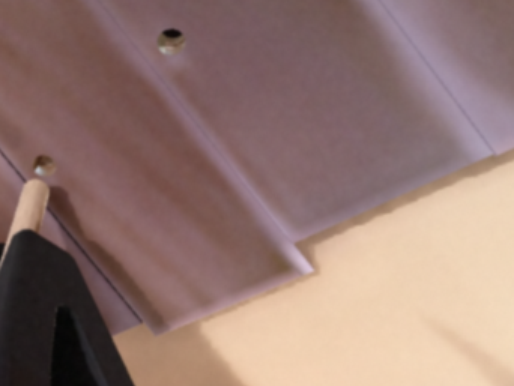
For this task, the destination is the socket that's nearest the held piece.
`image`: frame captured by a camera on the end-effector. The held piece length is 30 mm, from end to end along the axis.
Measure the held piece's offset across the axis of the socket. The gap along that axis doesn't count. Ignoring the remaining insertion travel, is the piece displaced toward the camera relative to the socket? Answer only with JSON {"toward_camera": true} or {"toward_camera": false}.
{"toward_camera": false}
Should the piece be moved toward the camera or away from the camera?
toward the camera
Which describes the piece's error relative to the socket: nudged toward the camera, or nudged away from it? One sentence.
It's nudged away from the camera.
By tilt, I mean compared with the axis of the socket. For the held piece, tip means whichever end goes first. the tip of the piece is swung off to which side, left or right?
left
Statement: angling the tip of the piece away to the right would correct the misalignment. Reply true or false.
true
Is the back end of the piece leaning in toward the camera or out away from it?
away
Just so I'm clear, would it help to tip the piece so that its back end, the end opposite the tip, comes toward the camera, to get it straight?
Yes
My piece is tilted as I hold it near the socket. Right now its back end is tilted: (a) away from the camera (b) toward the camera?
a
